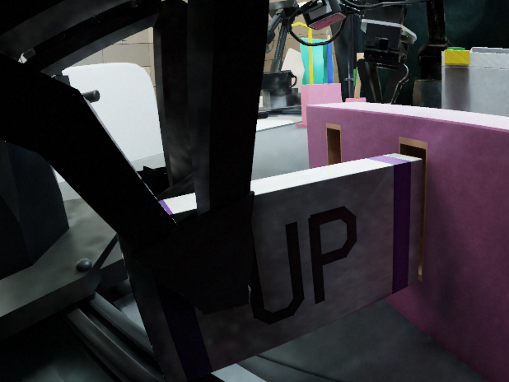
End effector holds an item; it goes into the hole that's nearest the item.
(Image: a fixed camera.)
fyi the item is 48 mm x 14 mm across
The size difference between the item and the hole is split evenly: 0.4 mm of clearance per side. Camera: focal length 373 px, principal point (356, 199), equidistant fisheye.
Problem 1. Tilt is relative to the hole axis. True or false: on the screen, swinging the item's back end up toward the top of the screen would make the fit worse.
False
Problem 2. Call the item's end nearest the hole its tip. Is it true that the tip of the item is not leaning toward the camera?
Yes
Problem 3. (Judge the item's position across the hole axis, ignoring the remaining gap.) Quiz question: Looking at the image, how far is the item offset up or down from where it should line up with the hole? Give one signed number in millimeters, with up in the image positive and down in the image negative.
-2.7 mm
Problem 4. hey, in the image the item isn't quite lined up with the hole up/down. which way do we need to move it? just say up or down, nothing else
up
